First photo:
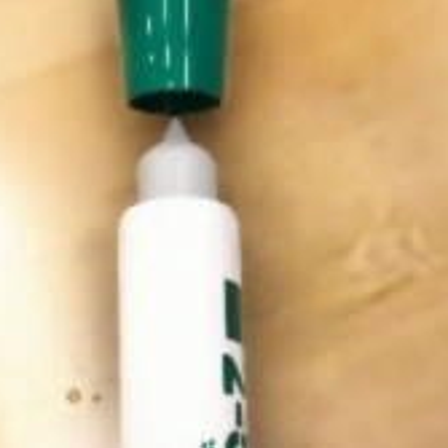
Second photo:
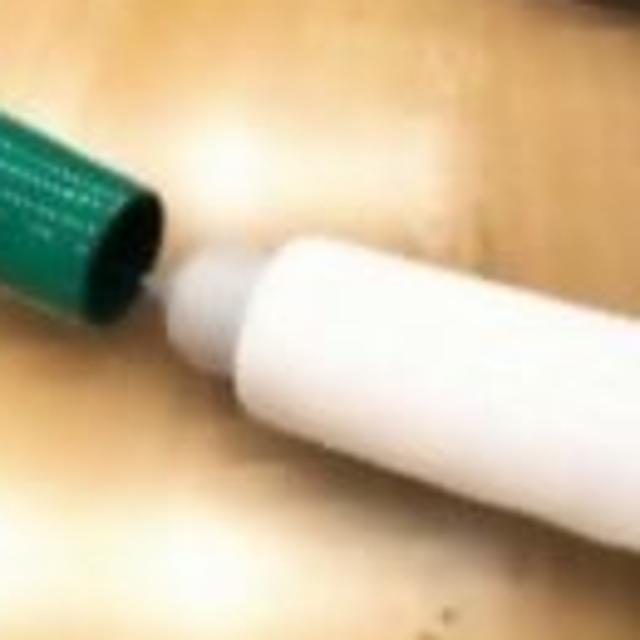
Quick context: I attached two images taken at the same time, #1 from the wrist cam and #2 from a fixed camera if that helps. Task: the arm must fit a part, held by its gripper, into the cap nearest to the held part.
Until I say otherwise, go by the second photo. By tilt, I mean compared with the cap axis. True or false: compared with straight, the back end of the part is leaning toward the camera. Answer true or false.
true

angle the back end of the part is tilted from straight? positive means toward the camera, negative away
+7°

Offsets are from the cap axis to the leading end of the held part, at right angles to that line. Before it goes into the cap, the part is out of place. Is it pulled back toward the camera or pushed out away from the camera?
Pushed out

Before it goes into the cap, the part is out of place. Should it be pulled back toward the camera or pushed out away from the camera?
Pulled back
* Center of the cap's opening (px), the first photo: (175, 102)
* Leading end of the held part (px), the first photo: (175, 119)
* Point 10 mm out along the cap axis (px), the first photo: (176, 168)
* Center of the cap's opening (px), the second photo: (125, 260)
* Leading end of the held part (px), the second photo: (143, 281)
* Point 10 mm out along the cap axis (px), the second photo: (211, 300)
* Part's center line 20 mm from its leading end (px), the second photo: (323, 339)
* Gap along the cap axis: 2.1 mm
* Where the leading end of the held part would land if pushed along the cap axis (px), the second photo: (126, 272)
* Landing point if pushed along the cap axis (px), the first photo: (175, 105)

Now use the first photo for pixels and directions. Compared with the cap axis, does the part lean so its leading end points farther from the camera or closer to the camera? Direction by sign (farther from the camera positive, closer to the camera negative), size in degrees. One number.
9
